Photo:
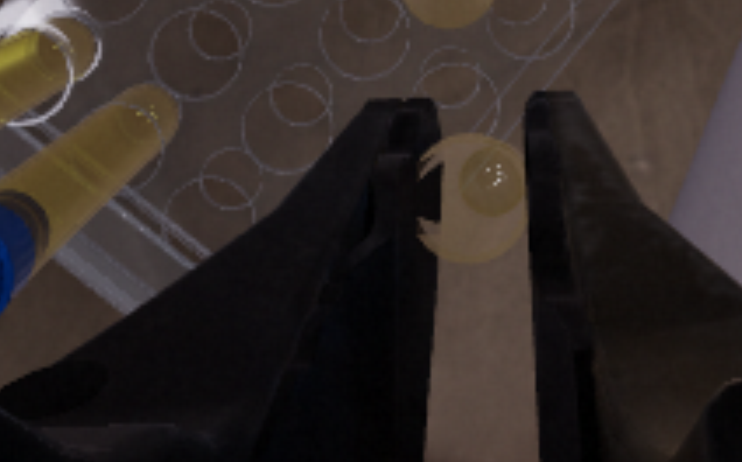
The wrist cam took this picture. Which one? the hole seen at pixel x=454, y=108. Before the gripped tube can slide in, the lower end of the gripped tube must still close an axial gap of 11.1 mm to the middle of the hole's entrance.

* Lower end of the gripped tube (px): (493, 180)
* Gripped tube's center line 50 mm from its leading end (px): (480, 190)
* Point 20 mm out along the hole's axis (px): (458, 137)
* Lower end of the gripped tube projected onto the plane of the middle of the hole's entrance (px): (489, 162)
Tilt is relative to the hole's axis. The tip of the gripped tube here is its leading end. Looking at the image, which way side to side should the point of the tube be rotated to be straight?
Left
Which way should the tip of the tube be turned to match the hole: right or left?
Left
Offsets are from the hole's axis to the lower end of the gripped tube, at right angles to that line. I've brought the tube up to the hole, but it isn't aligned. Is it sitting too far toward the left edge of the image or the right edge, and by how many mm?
The right edge, 6 mm
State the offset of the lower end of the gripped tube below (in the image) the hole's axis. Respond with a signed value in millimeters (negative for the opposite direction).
9
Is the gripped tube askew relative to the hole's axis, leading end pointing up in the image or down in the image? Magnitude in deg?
Down, 13.2 deg
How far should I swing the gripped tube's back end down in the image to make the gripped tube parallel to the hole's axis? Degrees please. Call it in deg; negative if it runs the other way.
13.2
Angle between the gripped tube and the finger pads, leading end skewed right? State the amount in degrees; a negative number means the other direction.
-0.1
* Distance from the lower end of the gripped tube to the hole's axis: 10 mm
